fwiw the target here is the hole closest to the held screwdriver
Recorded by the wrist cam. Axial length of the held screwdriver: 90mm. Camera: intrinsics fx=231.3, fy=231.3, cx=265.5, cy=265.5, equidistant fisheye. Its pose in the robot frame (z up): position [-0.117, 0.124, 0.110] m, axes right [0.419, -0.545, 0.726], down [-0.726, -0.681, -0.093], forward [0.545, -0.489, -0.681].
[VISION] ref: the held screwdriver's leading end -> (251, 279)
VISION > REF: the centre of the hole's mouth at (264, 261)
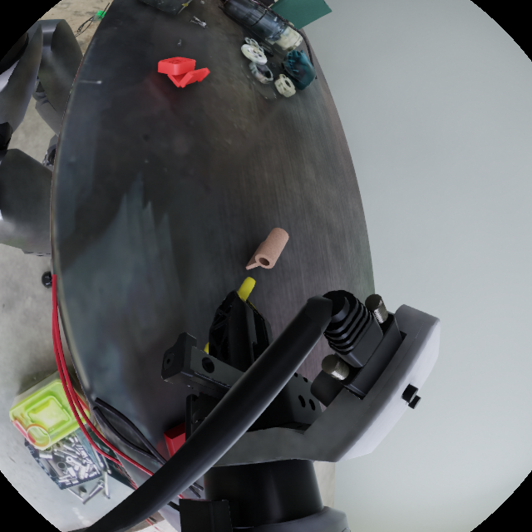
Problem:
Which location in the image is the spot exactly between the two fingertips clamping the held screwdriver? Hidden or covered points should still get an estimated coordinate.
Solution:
(238, 295)

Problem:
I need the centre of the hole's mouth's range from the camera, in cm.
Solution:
18.5 cm

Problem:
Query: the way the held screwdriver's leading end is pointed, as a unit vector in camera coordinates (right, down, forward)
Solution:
[0.47, -0.80, 0.38]

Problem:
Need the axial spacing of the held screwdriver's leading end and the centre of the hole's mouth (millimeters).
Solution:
21

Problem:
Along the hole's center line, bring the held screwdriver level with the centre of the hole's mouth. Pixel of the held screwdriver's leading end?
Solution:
(263, 259)

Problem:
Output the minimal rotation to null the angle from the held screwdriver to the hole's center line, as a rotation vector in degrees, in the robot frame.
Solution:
[0, 9, -6]

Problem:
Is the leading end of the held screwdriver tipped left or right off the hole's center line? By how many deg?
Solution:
0 degrees

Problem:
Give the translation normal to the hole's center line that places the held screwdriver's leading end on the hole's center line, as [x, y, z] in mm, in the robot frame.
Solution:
[0.0, -2.6, -1.4]

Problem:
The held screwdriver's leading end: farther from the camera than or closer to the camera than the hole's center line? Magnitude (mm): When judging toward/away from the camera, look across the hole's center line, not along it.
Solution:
3 mm closer

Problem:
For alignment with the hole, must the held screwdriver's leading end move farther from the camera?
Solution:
yes

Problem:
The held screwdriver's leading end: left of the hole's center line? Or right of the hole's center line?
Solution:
left

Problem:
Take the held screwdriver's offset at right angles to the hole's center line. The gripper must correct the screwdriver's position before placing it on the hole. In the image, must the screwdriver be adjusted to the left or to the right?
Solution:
To the right

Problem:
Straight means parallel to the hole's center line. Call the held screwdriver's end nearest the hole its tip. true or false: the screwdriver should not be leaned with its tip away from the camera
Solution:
false

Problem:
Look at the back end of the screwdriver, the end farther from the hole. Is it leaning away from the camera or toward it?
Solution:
Away

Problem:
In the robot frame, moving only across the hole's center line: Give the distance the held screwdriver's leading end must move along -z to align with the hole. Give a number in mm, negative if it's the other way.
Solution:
1
